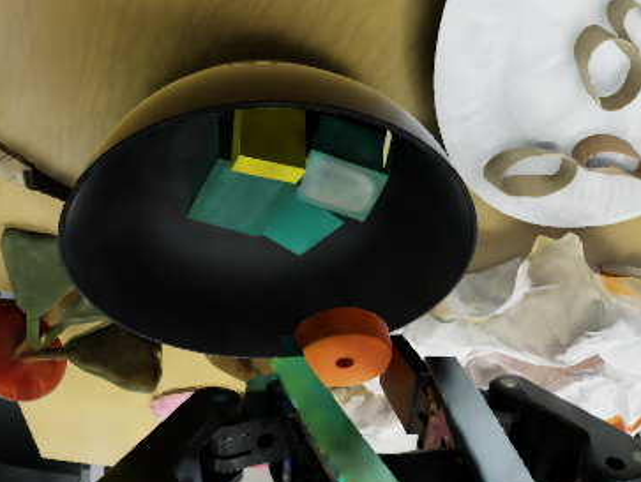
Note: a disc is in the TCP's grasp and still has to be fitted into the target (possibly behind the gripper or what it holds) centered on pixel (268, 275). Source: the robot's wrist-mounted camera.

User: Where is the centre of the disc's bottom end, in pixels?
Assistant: (340, 337)

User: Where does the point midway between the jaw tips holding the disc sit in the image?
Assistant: (339, 359)

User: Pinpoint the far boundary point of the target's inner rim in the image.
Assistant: (283, 355)

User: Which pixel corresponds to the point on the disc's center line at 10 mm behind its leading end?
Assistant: (343, 360)

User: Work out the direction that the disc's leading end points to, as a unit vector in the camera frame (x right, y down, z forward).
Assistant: [0.03, -0.79, 0.62]

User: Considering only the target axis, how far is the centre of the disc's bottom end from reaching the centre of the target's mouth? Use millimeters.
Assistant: 30.9 mm

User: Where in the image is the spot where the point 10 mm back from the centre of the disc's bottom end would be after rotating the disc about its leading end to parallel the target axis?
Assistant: (343, 362)

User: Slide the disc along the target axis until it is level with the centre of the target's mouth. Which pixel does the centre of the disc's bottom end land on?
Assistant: (332, 267)

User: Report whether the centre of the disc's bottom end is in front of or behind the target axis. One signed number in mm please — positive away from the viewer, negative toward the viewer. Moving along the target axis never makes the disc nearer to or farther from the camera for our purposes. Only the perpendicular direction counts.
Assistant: -1.8

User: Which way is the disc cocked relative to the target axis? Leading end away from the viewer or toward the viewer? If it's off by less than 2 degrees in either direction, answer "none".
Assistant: Away

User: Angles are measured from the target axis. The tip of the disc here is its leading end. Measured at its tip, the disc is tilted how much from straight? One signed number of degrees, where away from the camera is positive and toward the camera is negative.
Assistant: +9°
